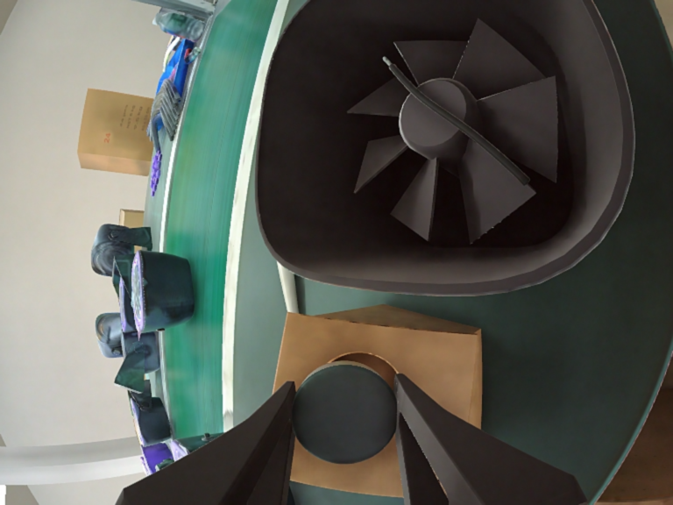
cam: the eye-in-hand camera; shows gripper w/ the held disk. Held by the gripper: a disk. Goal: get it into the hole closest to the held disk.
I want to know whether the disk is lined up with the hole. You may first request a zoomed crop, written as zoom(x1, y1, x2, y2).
zoom(210, 265, 450, 505)
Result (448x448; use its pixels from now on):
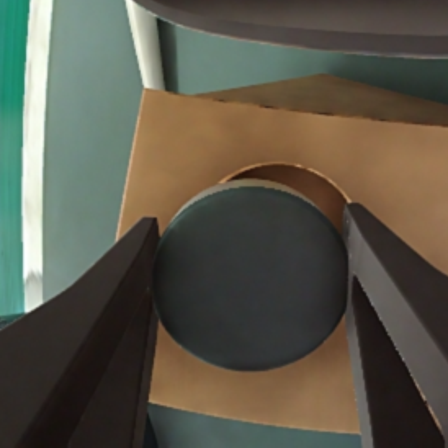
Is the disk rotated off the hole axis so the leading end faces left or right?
Left
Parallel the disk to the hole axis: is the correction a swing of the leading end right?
Yes
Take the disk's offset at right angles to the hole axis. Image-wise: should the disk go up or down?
Up
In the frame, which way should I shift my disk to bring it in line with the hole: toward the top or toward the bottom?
top
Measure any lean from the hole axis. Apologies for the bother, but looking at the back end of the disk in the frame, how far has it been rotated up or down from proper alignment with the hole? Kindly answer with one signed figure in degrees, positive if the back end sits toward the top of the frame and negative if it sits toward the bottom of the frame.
-7°
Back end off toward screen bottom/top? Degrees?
Toward screen bottom, 7°
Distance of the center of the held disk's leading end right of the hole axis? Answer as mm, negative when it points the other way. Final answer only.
-5.2
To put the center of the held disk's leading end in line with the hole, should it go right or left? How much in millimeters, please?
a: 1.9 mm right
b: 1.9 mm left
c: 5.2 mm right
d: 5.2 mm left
c
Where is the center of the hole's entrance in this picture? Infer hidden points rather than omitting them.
(275, 248)
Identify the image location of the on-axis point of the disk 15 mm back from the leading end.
(250, 284)
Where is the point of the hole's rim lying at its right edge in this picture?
(364, 245)
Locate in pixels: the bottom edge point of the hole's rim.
(275, 332)
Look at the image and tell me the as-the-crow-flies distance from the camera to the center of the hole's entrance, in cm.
13.1 cm
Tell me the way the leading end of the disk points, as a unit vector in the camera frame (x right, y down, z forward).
[0.01, 0.25, 0.97]
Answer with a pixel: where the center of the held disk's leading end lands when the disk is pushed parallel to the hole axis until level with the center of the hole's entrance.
(252, 260)
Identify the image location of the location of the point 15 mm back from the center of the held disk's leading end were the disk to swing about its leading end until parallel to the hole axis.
(243, 275)
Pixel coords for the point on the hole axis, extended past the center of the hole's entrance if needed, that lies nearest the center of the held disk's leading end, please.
(274, 252)
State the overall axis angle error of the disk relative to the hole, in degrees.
9°
